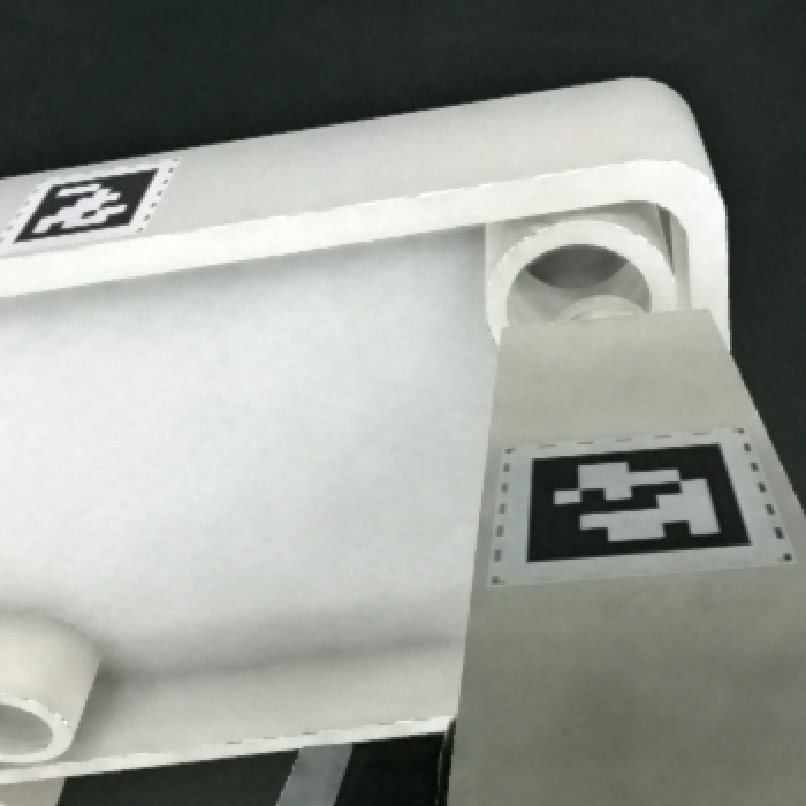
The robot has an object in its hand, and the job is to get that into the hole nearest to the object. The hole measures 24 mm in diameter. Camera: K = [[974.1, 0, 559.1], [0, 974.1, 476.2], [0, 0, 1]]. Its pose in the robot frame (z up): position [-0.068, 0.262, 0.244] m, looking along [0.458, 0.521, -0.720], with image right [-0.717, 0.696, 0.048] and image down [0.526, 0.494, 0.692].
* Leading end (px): x=602, y=349
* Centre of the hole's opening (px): x=578, y=307
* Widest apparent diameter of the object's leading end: 117 px
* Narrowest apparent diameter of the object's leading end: 109 px
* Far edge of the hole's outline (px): x=586, y=364
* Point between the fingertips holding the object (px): x=666, y=785
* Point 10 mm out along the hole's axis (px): x=582, y=342
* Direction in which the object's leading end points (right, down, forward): [-0.01, -0.48, 0.88]
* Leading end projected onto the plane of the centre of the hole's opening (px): x=601, y=341

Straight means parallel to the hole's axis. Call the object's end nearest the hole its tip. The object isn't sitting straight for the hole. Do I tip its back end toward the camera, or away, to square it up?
Away

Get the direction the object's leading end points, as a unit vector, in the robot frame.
[0.16, 0.21, -0.96]

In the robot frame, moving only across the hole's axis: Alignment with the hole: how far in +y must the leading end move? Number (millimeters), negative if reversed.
-8

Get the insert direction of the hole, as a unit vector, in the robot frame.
[0.00, 0.00, -1.00]

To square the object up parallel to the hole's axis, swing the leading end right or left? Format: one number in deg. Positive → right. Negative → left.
0

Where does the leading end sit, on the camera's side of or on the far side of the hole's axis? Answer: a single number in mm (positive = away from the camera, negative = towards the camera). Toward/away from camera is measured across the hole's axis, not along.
7

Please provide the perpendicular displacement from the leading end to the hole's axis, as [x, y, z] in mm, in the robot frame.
[-2.0, -7.9, 0.0]
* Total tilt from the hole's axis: 15 degrees
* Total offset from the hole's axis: 8 mm
